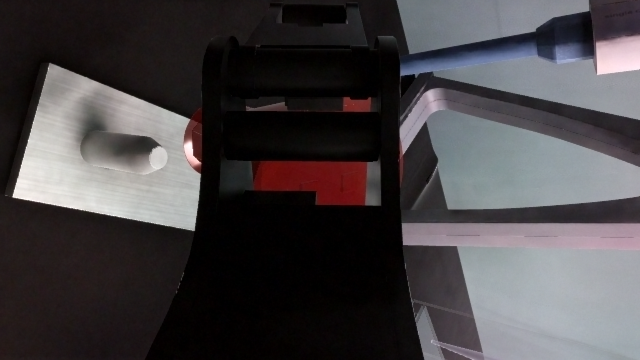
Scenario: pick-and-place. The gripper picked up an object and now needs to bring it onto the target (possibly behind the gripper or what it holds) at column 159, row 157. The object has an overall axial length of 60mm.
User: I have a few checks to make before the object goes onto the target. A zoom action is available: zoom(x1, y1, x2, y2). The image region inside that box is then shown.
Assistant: zoom(100, 50, 250, 200)
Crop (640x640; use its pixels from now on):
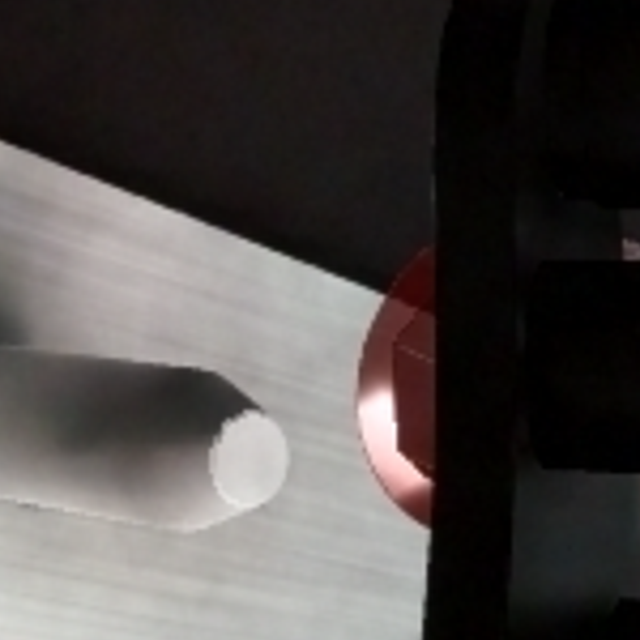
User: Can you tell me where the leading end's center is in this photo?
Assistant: (510, 380)
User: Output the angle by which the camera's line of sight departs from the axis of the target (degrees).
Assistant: 39
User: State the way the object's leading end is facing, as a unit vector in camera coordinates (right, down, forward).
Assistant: [-0.63, -0.27, 0.73]
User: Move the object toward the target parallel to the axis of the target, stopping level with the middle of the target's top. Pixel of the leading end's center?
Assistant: (300, 356)
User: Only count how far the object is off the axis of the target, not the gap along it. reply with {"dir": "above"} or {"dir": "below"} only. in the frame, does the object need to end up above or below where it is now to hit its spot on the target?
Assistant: {"dir": "below"}
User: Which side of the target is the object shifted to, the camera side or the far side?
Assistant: The far side, 3.7 mm.
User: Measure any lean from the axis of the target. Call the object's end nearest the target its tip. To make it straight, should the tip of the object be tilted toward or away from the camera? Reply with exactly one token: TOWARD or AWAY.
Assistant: TOWARD
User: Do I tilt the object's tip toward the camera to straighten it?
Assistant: Yes.
